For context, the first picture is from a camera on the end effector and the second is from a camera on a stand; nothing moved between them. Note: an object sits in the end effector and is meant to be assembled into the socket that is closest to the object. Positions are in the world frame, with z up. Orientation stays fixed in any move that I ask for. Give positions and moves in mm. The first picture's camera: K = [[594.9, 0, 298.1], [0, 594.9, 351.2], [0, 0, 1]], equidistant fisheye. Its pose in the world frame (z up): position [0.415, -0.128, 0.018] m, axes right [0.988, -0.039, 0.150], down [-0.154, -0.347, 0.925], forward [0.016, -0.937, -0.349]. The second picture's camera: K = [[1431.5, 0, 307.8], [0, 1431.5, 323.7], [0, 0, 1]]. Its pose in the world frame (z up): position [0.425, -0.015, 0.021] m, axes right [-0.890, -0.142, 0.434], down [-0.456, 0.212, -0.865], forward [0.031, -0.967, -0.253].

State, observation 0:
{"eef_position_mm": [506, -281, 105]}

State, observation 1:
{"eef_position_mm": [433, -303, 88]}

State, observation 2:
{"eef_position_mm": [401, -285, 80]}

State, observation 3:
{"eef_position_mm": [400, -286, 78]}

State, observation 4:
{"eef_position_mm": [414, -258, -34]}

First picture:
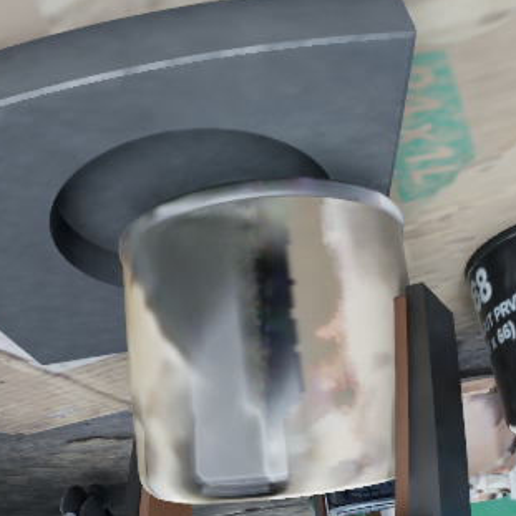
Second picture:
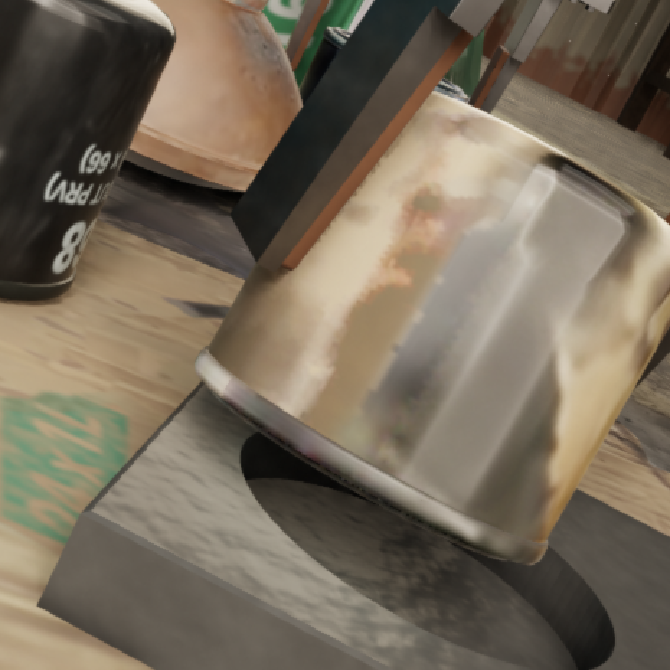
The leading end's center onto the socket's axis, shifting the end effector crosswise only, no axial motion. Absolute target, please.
[398, -261, -34]
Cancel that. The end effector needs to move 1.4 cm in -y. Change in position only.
[0, -14, 0]
